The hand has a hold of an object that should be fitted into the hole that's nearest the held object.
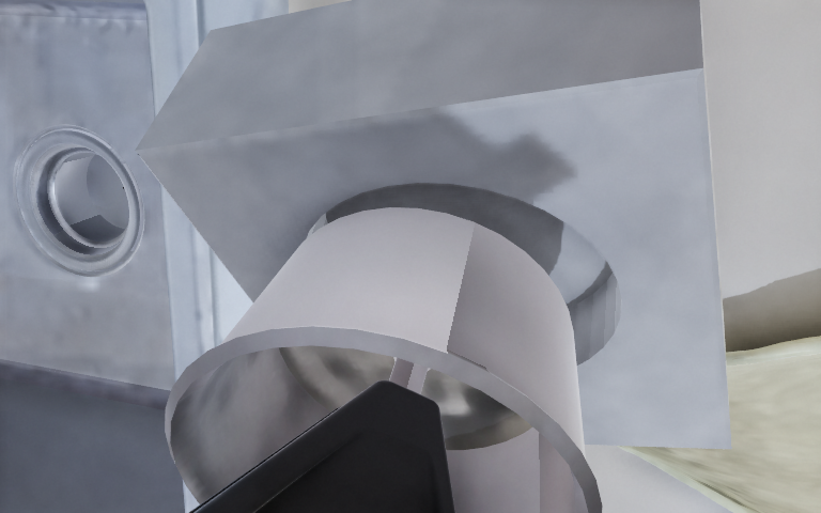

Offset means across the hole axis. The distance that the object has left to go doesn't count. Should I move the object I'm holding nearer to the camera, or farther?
I should move it nearer.
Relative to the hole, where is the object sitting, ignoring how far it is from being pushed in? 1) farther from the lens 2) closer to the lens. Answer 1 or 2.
1
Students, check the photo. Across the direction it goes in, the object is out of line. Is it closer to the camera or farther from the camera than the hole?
Farther
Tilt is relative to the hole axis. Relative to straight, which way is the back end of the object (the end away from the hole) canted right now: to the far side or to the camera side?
Camera side
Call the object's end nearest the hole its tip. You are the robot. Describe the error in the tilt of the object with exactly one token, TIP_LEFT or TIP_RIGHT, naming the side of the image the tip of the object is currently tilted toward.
TIP_RIGHT
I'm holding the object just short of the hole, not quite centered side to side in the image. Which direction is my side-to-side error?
Leftward.
